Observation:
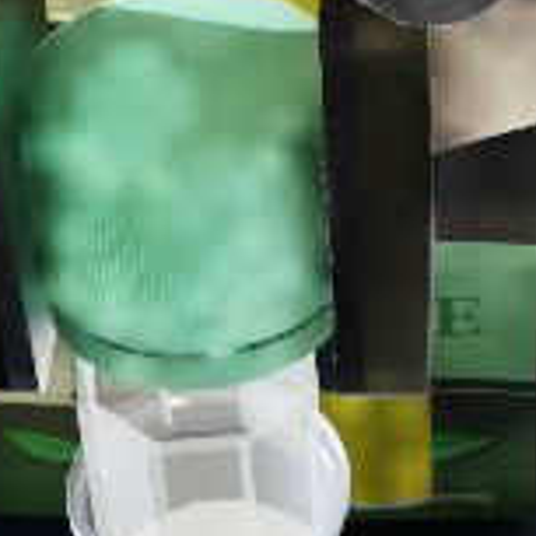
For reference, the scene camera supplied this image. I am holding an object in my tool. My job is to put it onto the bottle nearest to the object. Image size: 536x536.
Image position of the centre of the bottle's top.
x=196, y=362
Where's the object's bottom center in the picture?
x=202, y=283
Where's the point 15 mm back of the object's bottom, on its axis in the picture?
x=187, y=134
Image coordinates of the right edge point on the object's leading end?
x=356, y=266
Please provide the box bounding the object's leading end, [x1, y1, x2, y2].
[47, 186, 357, 391]
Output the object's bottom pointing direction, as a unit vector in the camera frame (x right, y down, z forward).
[0.03, 0.79, 0.61]
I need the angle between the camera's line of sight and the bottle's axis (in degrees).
44
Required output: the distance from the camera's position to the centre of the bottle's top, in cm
17.3 cm
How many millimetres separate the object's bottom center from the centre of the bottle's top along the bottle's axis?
6.1 mm
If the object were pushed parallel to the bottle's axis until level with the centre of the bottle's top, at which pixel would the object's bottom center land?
x=207, y=336
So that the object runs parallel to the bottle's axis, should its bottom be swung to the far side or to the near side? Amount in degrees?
3° to the far side
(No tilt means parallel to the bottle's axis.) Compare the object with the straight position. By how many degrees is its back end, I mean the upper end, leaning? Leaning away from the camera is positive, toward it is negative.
+3°
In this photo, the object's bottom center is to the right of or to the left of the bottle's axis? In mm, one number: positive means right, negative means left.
+1.2
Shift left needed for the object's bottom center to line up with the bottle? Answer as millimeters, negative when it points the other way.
+1.2
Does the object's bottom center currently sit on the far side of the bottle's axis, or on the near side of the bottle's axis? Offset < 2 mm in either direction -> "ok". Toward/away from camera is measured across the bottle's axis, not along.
Far side
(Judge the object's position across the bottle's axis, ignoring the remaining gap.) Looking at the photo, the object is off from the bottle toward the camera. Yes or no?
No
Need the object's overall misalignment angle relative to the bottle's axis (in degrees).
3
